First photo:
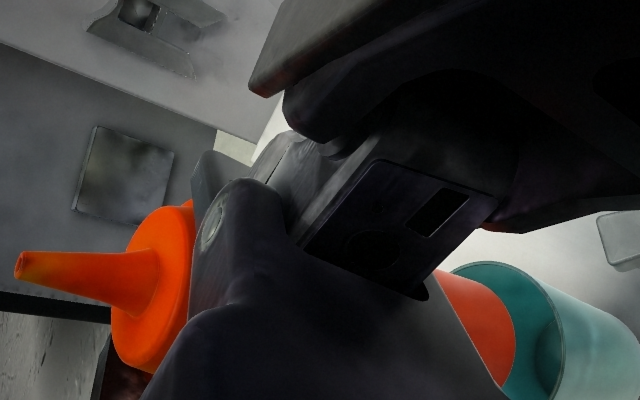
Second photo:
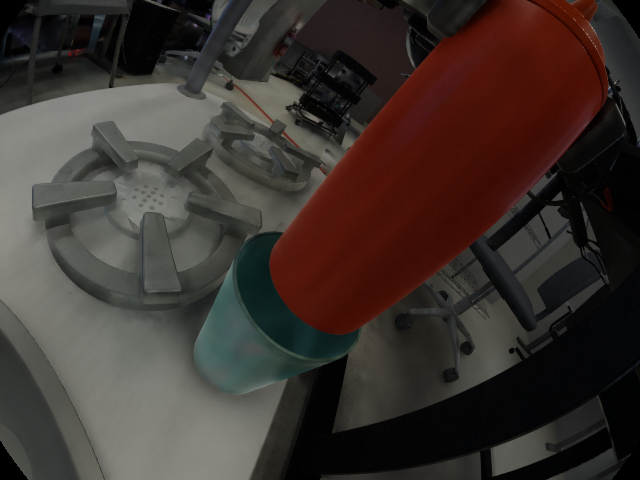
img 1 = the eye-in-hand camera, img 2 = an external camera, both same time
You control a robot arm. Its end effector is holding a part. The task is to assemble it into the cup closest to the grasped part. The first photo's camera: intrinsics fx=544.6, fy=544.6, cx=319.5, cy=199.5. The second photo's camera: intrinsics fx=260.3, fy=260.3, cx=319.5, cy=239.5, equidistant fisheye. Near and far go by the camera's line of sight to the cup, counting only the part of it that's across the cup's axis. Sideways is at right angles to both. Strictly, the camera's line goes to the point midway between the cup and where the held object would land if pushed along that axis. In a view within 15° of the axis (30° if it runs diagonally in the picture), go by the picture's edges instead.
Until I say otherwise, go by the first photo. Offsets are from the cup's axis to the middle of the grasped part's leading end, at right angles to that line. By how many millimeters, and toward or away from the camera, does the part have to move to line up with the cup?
2.0 mm toward the camera.
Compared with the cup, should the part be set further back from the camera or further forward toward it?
Further forward
